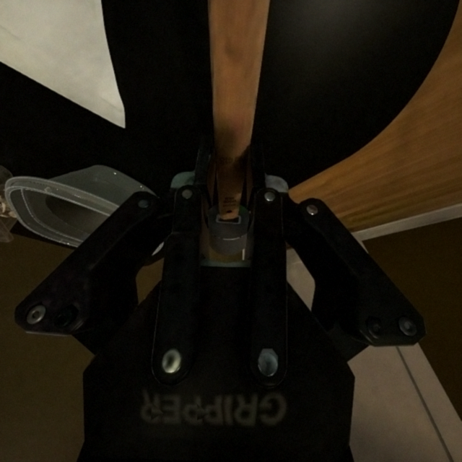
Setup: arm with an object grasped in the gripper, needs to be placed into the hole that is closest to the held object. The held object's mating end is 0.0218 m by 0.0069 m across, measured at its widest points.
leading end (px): x=228, y=217
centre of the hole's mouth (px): x=228, y=218
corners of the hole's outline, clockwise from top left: x=218, y=214, x=238, y=216, x=238, y=223, x=217, y=221
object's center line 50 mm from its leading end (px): x=229, y=194
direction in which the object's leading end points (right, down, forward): [-0.04, 0.33, 0.94]
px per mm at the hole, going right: 0.8
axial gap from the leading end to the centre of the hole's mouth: 3.5 mm
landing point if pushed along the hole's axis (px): x=228, y=218
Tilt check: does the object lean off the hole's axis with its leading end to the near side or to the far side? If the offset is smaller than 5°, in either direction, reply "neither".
far side
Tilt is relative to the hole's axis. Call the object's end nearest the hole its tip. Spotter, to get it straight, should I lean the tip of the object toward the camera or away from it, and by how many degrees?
Toward the camera, 15°
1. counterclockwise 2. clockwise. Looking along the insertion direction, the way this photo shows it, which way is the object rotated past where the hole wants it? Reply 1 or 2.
1
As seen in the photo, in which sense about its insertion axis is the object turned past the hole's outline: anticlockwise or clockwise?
anticlockwise
